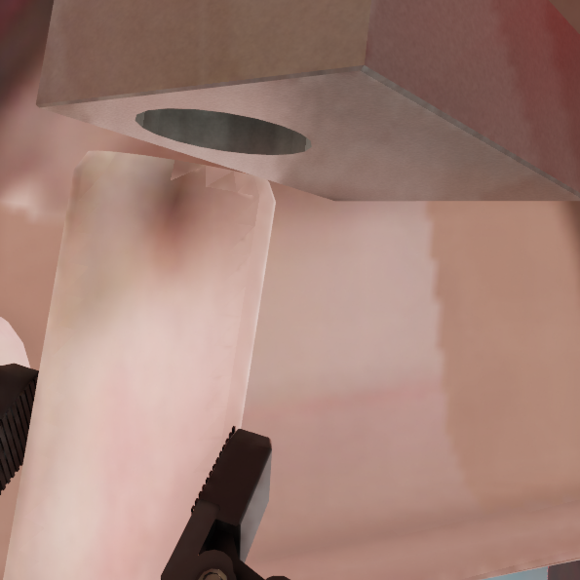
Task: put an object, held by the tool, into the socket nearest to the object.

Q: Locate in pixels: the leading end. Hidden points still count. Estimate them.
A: (180, 167)
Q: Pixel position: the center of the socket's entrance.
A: (225, 134)
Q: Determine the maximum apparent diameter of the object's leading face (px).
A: 191
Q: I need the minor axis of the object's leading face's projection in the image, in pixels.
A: 13
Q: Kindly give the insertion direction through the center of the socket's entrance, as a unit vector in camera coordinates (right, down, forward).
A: [0.10, -0.98, 0.15]
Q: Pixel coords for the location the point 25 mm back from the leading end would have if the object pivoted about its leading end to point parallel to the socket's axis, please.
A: (163, 291)
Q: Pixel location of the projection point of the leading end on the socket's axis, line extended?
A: (218, 188)
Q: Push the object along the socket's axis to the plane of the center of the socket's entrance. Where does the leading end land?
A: (189, 106)
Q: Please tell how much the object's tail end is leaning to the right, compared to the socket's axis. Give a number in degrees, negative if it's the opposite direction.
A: -1.1
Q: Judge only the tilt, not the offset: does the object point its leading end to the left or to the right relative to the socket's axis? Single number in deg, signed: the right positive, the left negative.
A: 1.1
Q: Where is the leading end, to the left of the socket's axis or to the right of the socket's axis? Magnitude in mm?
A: 8.3 mm left
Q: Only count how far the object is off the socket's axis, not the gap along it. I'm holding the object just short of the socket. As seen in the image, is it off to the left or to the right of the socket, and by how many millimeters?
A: To the left, 8.3 mm
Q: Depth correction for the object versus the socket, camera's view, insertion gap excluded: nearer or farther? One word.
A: farther
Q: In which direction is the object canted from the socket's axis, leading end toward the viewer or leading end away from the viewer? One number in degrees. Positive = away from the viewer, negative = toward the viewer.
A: -5.5
